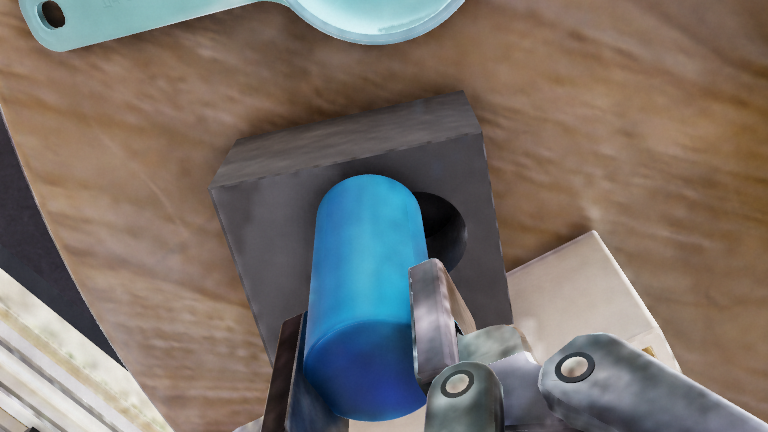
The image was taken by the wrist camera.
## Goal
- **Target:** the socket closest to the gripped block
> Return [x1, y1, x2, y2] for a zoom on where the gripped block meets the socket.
[120, 30, 520, 430]
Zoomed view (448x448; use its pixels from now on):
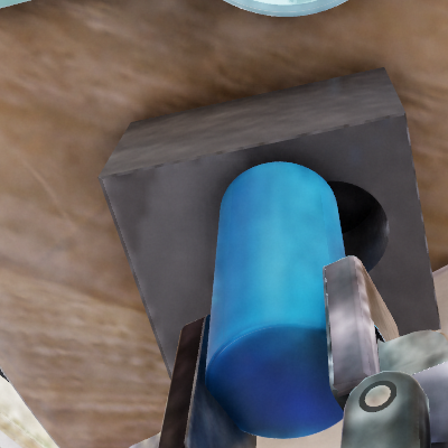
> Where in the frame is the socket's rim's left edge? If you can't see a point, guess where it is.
(272, 237)
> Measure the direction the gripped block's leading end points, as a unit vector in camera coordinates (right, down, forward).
[-0.04, -0.52, 0.85]
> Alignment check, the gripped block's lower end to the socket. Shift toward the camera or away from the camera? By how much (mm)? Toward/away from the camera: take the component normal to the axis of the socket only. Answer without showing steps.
away, 8.0 mm
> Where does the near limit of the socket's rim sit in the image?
(328, 180)
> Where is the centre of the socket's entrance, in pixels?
(330, 234)
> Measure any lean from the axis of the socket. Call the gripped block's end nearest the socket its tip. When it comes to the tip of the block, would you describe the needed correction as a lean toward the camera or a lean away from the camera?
Away
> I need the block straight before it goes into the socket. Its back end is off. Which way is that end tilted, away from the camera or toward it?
Away from the camera.
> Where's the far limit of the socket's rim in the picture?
(332, 285)
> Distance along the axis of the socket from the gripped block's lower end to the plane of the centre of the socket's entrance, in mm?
2.1 mm
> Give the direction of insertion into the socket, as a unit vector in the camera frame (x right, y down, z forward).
[-0.01, -0.42, 0.91]
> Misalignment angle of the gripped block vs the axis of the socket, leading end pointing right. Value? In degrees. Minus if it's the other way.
-1
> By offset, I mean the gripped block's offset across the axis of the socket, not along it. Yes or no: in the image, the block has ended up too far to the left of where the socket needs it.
Yes
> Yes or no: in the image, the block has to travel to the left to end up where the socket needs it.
No
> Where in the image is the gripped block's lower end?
(278, 212)
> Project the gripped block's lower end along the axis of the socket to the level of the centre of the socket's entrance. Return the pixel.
(278, 208)
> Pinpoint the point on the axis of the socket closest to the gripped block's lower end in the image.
(331, 238)
